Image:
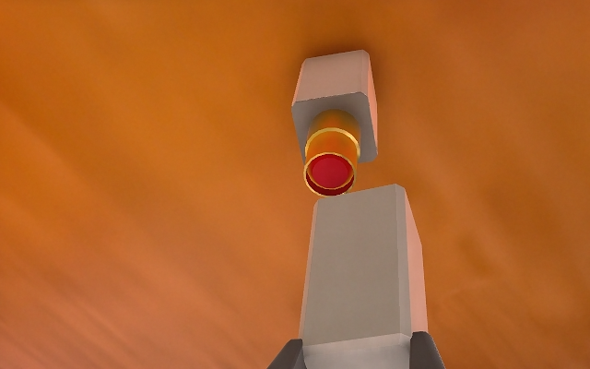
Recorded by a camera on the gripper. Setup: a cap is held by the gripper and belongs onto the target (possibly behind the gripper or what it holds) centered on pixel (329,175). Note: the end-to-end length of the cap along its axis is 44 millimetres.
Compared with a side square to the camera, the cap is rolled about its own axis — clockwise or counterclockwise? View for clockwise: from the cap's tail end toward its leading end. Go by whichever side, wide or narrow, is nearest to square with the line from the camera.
counterclockwise
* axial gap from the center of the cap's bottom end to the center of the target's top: 12.7 mm
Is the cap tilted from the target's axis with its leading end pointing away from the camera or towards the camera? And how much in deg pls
6° towards
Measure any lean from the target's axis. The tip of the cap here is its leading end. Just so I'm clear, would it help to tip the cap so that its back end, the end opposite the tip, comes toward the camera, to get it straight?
Yes
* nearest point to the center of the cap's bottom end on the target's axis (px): [326, 203]
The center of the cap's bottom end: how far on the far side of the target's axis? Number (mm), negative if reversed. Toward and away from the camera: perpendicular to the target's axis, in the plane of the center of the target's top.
5.7
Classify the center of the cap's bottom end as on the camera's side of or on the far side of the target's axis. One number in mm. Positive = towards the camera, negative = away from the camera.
-5.7
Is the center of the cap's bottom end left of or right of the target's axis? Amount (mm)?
10.1 mm right
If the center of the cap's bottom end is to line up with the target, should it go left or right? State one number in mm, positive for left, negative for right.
10.1
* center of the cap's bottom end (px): [368, 226]
